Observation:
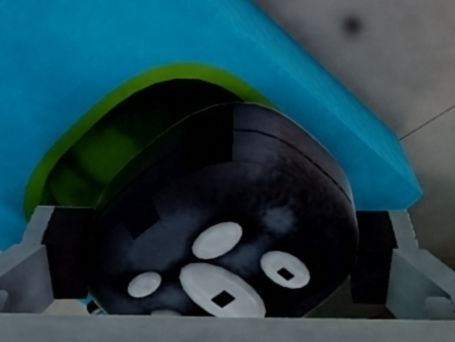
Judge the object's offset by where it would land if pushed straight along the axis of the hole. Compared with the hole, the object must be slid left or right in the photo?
Left

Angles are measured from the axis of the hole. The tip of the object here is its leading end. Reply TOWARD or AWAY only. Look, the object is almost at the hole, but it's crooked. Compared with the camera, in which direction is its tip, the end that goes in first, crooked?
TOWARD

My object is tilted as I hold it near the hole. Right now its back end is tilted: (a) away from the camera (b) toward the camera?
a

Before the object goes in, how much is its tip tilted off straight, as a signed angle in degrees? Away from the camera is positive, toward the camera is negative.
-3°

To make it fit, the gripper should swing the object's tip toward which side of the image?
Left

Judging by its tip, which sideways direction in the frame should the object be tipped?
Left
